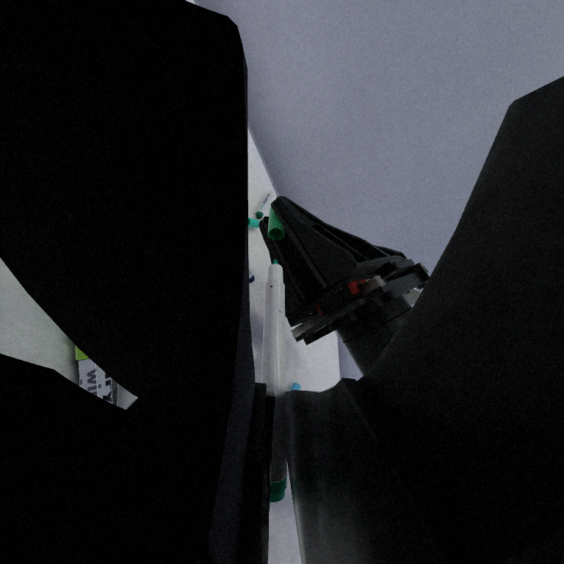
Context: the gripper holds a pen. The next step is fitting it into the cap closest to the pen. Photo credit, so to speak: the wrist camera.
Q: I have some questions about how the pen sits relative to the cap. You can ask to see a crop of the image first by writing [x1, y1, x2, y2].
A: [190, 200, 310, 320]
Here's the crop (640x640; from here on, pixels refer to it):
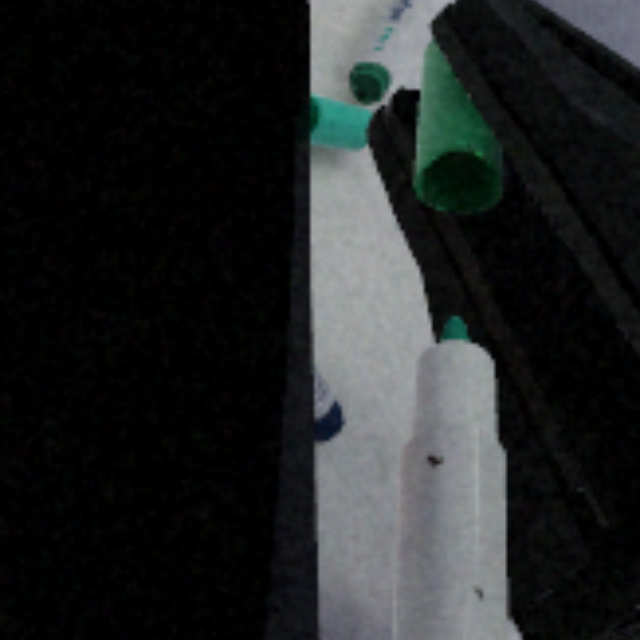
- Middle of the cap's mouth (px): (459, 182)
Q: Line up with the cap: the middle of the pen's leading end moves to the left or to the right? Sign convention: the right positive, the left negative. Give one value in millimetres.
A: 0.0
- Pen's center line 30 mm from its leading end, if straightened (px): (450, 521)
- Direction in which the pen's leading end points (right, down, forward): [0.00, -0.87, 0.49]
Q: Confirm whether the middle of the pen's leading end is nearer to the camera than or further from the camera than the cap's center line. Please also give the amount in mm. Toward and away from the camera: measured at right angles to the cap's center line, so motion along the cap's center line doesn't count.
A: Further, 0.2 mm
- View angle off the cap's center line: 38 deg
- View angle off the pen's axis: 54 deg
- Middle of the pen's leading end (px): (455, 317)
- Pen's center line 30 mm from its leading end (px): (452, 544)
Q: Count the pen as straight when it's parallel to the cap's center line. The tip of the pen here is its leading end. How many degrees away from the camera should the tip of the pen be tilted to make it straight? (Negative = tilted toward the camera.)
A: 10°
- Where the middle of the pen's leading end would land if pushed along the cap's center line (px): (459, 183)
